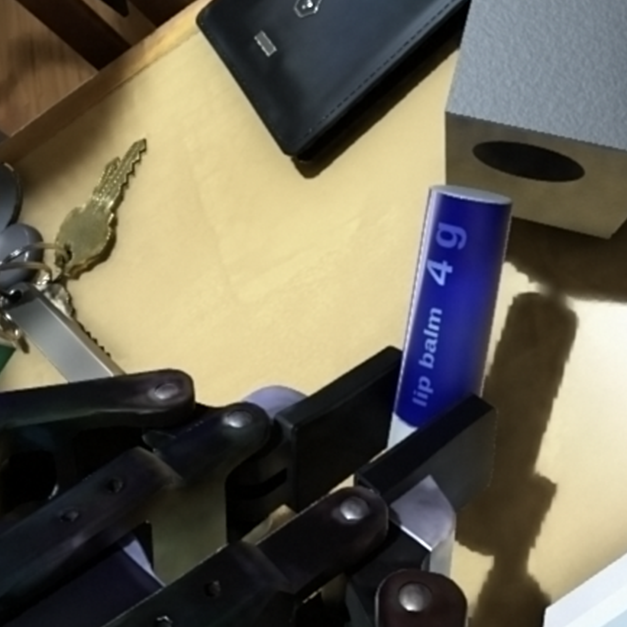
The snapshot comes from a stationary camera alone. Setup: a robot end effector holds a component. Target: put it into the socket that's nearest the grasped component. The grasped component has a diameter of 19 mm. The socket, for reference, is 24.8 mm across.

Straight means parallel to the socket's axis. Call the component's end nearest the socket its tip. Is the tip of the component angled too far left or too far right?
Too far left
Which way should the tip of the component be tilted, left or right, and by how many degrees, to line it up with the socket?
Right, 3 degrees
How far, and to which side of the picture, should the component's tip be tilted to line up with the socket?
3° to the right
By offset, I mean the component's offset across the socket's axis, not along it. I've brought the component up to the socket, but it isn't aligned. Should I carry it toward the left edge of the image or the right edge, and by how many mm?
The right edge, 11 mm
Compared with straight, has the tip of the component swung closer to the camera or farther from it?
closer
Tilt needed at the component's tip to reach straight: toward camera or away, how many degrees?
Away, 22°
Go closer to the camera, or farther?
Closer.
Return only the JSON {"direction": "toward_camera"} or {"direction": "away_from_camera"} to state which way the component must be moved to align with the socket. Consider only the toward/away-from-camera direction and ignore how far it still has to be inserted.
{"direction": "toward_camera"}
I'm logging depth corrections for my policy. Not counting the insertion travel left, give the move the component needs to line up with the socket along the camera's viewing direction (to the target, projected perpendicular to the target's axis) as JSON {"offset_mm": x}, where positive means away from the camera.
{"offset_mm": -2}
